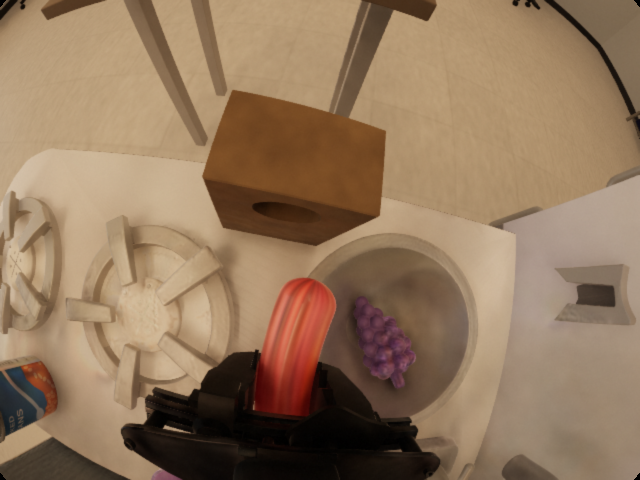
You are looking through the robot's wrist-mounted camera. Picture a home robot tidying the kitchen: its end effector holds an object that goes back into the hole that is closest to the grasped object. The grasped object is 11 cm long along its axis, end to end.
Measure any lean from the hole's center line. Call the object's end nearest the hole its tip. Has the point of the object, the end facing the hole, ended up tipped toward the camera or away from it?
Toward the camera
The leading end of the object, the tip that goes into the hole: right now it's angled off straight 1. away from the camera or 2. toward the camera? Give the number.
2
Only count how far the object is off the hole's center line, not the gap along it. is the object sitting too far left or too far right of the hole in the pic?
too far right
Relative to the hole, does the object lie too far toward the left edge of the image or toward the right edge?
It lies too far toward the right edge.
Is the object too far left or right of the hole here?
right
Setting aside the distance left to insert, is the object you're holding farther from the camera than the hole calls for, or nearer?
Farther
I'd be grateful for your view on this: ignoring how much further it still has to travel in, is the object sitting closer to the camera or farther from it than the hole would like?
farther
